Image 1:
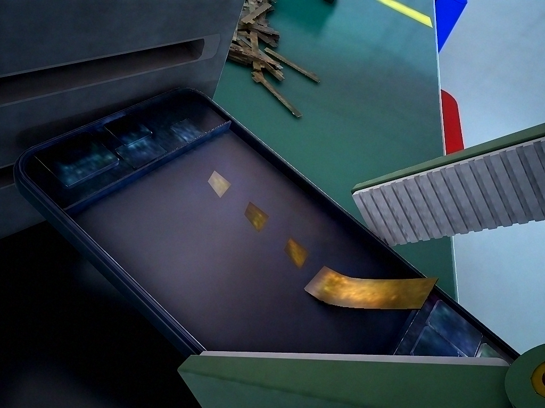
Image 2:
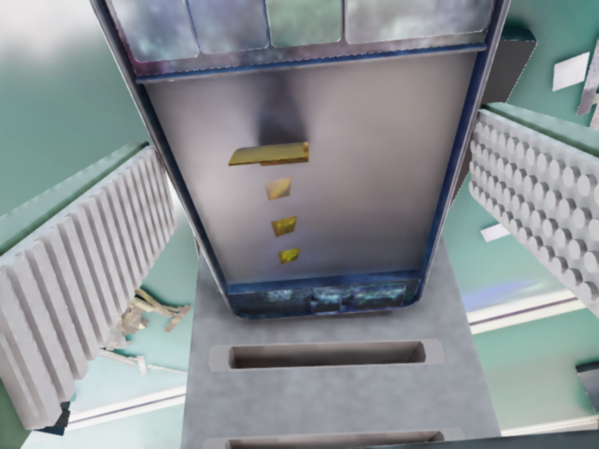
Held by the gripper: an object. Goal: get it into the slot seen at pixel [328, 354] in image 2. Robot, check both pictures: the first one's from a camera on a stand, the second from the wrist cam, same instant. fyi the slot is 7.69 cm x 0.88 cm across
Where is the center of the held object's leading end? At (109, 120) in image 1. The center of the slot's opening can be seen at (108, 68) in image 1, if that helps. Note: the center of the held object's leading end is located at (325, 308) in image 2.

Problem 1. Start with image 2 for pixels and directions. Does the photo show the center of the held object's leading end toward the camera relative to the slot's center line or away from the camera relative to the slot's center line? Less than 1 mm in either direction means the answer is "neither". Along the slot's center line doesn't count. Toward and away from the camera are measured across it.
Away
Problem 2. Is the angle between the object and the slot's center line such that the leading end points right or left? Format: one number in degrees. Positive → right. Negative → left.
+7
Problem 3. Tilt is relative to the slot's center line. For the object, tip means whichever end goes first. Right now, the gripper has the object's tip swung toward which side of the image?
Right
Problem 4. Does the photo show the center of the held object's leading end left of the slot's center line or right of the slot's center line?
Left
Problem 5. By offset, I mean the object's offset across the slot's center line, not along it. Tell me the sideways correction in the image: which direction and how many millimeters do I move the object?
Right, 5.0 mm
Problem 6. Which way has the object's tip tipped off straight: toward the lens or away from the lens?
Away from the lens, by 2°.
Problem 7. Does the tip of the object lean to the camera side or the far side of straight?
It leans to the far side, by 2°.
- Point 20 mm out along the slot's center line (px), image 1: (147, 110)
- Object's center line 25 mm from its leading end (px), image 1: (162, 167)
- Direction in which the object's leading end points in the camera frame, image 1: [-0.75, -0.64, 0.19]
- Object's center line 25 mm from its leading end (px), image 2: (323, 277)
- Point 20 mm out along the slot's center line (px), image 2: (333, 333)
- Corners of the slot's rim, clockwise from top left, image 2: (228, 346), (422, 340), (427, 362), (227, 369)
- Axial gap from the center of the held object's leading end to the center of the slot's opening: 3.7 mm
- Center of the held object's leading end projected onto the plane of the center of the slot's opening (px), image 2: (324, 312)
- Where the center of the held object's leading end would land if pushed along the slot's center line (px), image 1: (102, 113)
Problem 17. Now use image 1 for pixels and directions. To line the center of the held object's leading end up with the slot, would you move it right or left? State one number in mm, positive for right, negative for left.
+10.8
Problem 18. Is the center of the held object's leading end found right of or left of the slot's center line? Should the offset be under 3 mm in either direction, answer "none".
Left
